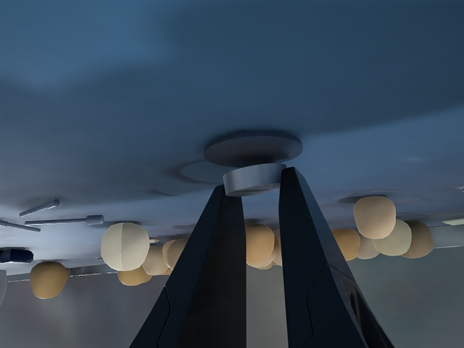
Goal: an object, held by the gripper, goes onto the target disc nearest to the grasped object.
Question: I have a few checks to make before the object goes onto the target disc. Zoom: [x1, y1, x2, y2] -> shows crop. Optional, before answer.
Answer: [190, 80, 390, 280]
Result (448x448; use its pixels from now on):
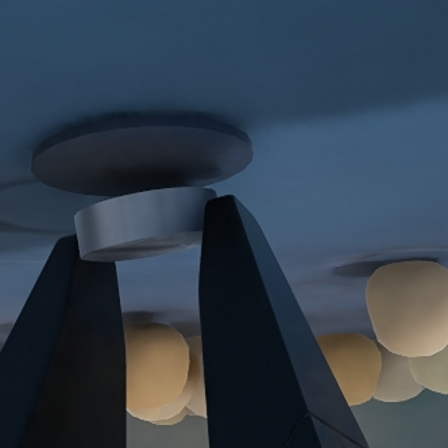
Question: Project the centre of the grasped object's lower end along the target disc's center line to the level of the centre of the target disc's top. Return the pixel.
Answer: [143, 176]
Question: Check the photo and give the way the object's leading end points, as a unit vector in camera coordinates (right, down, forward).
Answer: [-0.16, -0.97, 0.19]
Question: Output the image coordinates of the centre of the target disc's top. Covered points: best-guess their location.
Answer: [141, 166]
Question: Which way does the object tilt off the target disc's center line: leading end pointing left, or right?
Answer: left
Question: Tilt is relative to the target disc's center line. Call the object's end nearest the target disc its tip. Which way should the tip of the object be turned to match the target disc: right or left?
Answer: Right
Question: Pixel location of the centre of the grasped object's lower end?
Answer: [145, 205]
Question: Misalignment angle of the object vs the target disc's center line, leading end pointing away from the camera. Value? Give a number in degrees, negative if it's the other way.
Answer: -4.8
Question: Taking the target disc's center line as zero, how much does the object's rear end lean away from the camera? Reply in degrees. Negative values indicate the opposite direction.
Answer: 4.8
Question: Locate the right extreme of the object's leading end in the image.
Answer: [216, 193]
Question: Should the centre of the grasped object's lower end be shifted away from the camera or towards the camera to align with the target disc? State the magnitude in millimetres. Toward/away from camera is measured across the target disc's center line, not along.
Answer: towards, 4.7 mm
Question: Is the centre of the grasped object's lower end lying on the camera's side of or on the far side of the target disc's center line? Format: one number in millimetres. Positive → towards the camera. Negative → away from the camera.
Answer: -4.7
